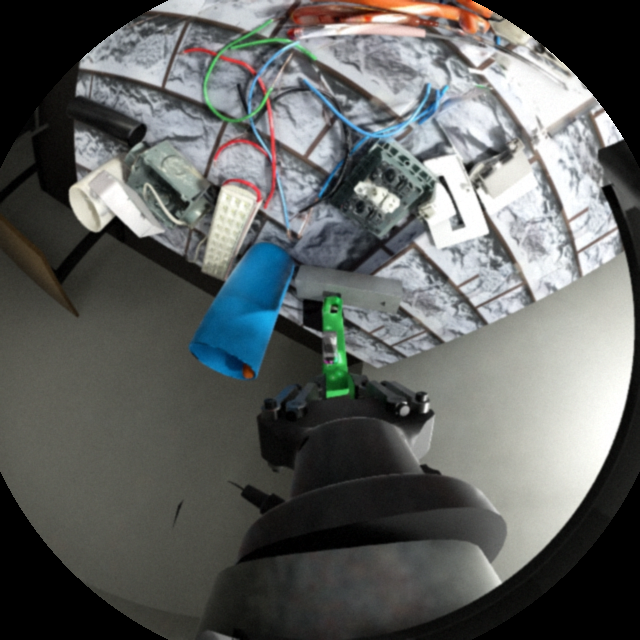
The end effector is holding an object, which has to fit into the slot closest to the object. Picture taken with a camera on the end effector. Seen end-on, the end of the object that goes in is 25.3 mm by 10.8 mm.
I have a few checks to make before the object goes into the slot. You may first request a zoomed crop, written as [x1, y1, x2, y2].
[280, 270, 380, 370]
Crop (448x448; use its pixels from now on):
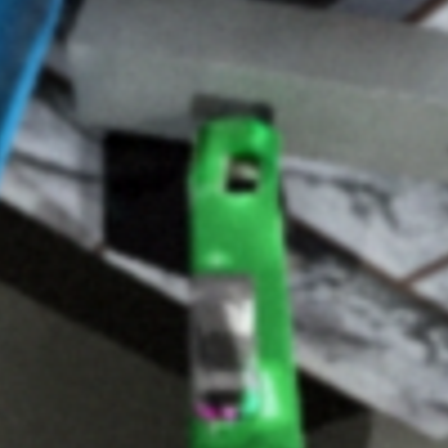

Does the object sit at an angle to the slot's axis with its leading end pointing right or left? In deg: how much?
8° left

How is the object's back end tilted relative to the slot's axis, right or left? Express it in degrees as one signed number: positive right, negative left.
8

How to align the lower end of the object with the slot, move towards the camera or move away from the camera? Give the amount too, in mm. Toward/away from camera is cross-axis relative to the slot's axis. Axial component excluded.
2.4 mm towards

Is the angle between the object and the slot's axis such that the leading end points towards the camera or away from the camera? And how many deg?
16° away

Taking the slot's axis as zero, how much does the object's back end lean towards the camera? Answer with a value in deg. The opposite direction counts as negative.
16

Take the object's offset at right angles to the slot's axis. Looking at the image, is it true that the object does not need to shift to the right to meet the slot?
Yes

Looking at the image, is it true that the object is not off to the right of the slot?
No

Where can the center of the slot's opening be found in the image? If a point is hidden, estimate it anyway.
(229, 111)

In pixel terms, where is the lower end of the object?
(235, 130)

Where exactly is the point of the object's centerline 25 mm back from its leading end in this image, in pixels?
(236, 180)

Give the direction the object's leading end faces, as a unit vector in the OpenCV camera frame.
[0.03, -0.64, 0.77]

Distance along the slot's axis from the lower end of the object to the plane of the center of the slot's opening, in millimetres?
4.5 mm

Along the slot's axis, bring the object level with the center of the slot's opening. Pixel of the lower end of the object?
(238, 119)

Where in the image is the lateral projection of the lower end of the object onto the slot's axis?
(226, 122)
